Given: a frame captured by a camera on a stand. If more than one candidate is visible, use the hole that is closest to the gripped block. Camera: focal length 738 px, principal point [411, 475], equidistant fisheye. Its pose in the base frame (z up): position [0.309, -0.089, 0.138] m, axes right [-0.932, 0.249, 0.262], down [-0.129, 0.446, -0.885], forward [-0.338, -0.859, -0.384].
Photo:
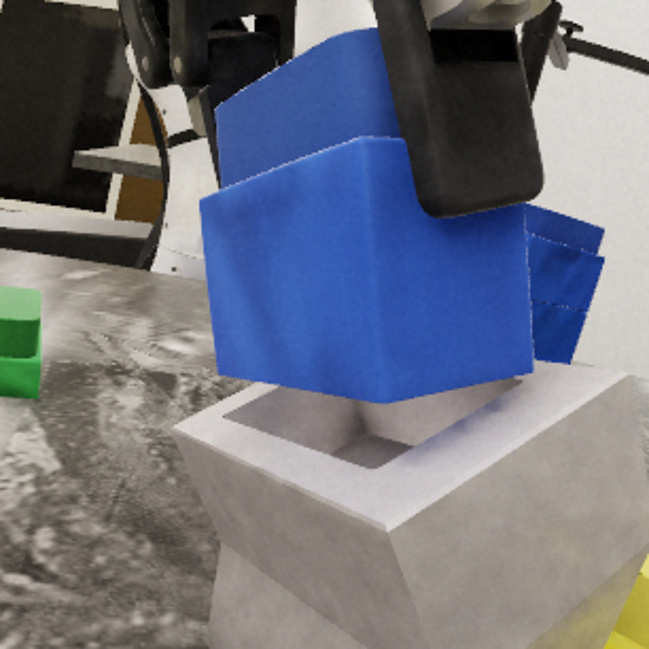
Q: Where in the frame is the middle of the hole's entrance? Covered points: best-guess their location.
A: [352, 399]
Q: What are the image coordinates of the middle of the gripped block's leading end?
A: [356, 372]
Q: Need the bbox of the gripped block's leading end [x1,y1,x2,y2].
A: [215, 352, 537, 405]
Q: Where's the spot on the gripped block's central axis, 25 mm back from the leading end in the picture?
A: [344, 238]
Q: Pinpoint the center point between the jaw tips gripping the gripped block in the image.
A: [371, 249]
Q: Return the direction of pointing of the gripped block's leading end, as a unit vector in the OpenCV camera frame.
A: [0.08, 0.96, 0.28]
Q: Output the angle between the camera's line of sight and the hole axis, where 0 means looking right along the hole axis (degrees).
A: 72 degrees
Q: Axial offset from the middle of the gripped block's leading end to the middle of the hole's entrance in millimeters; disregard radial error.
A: 7 mm
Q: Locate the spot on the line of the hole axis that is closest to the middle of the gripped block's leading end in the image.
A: [341, 369]
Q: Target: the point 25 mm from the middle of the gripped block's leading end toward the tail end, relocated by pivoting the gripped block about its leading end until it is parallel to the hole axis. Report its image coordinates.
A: [312, 245]
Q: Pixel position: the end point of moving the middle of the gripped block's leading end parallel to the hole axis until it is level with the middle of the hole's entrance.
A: [367, 404]
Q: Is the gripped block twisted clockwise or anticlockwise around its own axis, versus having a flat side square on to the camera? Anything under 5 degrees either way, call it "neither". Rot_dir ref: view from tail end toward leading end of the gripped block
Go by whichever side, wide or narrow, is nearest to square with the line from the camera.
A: Anticlockwise
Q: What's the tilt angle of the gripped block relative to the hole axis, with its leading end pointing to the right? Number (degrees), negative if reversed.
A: -14
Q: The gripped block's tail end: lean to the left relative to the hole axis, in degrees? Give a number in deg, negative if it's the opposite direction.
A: -14
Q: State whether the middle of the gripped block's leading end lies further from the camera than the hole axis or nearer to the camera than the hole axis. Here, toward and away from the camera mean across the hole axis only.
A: Nearer
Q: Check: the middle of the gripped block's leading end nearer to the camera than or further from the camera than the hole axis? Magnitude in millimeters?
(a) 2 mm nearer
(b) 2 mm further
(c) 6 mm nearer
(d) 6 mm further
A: c
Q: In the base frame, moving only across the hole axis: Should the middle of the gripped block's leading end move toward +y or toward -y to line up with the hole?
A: -y
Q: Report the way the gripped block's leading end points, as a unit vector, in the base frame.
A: [-0.29, 0.20, -0.93]
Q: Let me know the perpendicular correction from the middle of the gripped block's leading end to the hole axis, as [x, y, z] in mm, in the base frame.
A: [1.6, -5.8, -1.6]
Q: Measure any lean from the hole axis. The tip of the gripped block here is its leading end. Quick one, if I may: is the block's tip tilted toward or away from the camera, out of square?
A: Toward
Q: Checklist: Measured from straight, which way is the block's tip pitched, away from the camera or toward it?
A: The tip is pitched 7° toward the camera.
